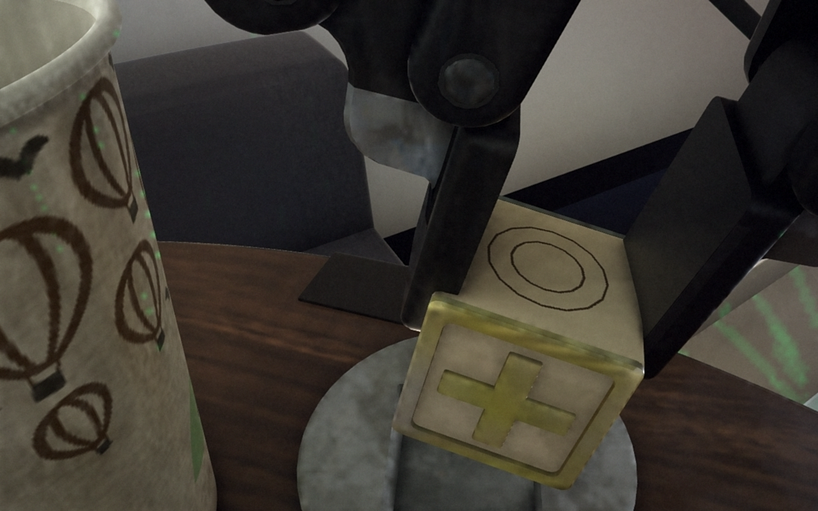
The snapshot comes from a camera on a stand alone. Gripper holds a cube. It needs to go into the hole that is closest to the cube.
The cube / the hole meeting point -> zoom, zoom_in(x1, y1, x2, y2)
zoom_in(270, 61, 720, 511)
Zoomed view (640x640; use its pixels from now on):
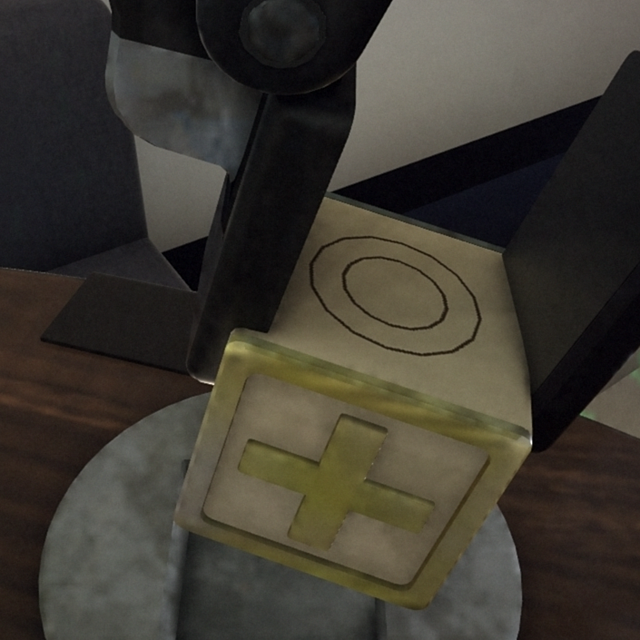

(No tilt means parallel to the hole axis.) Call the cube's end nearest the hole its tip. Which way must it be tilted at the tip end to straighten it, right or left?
right

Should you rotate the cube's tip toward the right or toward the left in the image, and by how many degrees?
Toward the right, 16°

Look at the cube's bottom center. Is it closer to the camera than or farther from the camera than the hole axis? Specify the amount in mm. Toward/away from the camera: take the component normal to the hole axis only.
10.8 mm closer

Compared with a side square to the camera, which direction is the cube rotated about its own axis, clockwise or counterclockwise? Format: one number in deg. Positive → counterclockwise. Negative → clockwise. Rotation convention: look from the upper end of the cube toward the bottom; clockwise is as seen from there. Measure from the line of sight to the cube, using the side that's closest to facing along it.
+9

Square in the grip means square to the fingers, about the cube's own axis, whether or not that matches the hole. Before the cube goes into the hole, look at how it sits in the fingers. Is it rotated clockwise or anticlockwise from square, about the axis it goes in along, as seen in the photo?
It's rotated clockwise from square.

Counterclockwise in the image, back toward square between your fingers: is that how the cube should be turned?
Yes

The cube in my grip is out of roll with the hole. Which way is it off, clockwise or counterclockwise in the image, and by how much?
Clockwise, by 9°.

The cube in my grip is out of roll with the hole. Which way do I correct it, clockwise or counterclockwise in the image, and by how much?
Counterclockwise, by 9°.
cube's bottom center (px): [316, 467]
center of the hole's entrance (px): [274, 547]
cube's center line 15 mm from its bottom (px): [353, 384]
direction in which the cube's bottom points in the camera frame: [-0.20, 0.76, 0.62]
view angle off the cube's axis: 43°
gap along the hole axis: 31.0 mm
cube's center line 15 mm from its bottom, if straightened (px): [317, 380]
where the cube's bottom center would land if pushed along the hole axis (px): [314, 611]
